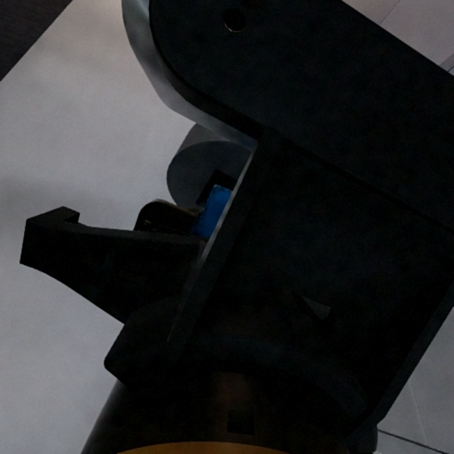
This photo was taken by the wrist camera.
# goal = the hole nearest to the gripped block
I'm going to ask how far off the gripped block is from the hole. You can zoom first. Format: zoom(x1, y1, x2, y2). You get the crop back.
zoom(170, 100, 340, 270)
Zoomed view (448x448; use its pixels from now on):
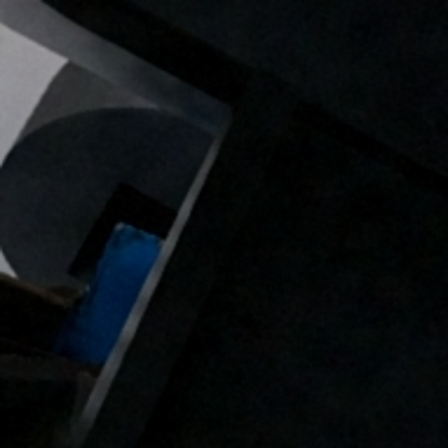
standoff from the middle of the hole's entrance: 9.7 mm
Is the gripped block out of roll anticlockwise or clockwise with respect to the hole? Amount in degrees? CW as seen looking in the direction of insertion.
anticlockwise, 6 degrees
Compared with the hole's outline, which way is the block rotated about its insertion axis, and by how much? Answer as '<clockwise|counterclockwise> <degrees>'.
counterclockwise 6
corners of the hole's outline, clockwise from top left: (120, 180), (274, 265), (192, 336), (65, 273)
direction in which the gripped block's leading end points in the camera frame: [0.28, -0.83, 0.48]
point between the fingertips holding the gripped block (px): (149, 350)
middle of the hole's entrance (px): (161, 269)
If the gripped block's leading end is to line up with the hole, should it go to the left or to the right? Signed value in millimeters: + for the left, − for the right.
5.4
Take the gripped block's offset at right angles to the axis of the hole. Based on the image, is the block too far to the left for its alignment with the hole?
No
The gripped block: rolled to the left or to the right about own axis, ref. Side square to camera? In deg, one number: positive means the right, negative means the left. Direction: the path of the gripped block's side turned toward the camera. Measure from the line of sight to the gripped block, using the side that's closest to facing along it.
10
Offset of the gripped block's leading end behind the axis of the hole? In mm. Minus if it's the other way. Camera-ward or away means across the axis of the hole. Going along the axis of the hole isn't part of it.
-0.9
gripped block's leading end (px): (171, 295)
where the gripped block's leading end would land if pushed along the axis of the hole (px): (178, 272)
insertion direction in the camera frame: [0.25, -0.81, 0.54]
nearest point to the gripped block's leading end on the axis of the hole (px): (154, 292)
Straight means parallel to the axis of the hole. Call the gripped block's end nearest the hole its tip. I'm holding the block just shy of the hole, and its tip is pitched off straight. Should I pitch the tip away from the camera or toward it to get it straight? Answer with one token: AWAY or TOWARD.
AWAY
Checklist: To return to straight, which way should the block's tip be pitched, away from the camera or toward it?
The tip should be pitched 4° away from the camera.
